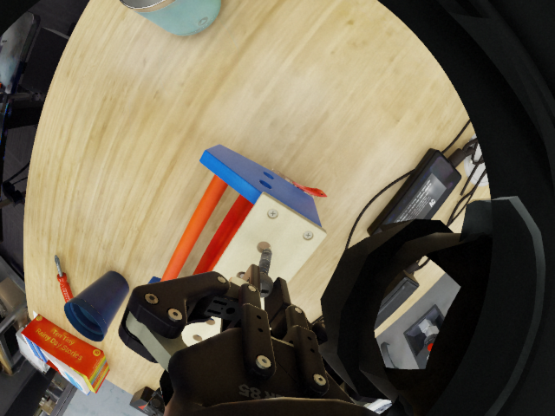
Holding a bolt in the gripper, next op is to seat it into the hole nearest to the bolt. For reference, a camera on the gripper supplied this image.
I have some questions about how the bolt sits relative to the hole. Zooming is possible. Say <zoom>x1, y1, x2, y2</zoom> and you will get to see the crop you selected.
<zoom>230, 220, 330, 320</zoom>
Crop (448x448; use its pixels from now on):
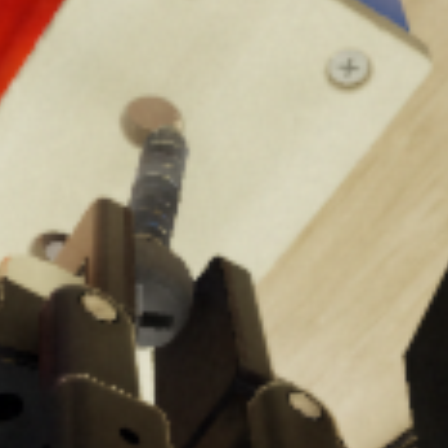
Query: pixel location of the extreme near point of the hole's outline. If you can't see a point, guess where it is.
[155, 98]
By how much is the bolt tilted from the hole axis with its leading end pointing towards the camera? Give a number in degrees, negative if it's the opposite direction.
6.9
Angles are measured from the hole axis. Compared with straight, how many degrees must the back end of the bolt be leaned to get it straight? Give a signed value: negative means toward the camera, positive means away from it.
-6.9°
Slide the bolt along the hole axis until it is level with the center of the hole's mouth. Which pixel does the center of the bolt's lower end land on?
[172, 112]
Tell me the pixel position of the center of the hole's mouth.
[151, 124]
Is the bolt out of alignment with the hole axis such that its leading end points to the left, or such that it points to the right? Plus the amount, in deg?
Right, 2.5 deg
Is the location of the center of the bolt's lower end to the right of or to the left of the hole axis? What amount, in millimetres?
Right, 3.7 mm
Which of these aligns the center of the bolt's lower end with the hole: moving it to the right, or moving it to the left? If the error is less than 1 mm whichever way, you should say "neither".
Left
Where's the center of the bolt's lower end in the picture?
[168, 135]
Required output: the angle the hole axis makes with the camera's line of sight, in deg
29.2 deg
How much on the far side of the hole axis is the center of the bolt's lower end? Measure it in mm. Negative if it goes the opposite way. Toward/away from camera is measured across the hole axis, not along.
-3.6
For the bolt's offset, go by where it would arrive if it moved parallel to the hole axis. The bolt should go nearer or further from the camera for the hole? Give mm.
Further, 3.6 mm.
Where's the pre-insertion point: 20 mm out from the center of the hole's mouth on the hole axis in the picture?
[142, 175]
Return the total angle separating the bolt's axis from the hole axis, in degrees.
7.3 deg
